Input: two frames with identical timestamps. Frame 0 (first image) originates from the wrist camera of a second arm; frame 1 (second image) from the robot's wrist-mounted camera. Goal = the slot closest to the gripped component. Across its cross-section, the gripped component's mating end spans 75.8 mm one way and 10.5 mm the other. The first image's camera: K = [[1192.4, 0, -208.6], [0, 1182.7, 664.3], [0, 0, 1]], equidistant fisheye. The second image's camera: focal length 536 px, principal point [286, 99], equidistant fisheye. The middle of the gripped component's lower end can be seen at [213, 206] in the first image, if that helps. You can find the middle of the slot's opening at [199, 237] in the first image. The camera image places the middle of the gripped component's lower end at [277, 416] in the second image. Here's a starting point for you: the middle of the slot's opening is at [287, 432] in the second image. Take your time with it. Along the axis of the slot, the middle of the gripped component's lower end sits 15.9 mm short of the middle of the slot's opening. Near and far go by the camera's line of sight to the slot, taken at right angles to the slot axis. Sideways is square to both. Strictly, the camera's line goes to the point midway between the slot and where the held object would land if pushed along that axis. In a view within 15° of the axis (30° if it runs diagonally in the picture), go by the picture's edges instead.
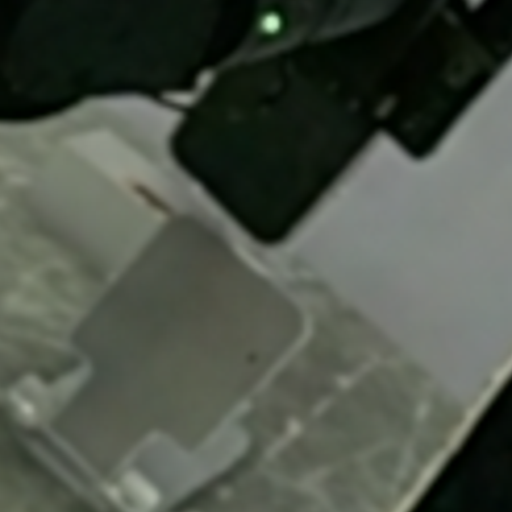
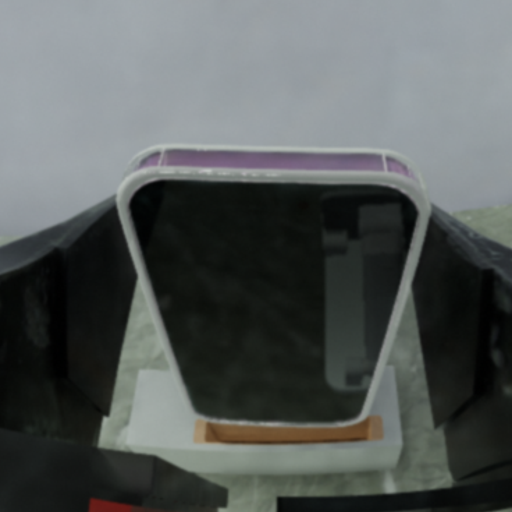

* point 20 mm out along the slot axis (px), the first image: [221, 204]
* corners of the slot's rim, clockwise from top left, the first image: [129, 186], [141, 183], [268, 291], [258, 296]
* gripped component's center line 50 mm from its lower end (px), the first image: [279, 125]
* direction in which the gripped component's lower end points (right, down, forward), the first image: [-0.37, 0.48, 0.80]
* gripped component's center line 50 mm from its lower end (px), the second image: [276, 368]
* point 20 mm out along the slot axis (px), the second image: [283, 417]
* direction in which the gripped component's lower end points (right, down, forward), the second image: [-0.01, 0.82, 0.57]
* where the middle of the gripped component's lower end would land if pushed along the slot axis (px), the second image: [281, 428]
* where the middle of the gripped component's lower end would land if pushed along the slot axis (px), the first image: [195, 233]
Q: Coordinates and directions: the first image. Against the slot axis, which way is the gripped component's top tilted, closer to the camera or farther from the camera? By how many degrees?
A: closer, 1°
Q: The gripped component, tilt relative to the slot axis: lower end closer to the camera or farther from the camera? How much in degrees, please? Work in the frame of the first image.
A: farther, 1°
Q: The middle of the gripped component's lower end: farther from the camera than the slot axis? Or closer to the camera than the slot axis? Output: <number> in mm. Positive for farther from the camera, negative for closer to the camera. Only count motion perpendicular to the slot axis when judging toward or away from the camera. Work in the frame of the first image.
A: 2.6
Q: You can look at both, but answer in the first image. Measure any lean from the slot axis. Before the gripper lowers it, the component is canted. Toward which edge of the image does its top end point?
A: Right
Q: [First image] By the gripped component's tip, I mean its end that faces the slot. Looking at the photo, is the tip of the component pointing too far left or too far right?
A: It's pointing too far left.
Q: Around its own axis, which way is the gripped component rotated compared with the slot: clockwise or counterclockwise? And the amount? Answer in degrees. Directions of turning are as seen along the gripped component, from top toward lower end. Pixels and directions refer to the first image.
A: clockwise, 1°
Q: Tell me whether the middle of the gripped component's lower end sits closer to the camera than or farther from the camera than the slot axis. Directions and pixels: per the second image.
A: farther
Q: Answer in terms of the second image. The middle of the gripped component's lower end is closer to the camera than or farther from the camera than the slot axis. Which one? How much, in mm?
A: farther, 2.6 mm
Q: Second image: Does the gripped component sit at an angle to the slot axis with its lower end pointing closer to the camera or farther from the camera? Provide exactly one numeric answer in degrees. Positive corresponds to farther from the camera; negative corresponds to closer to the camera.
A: 1
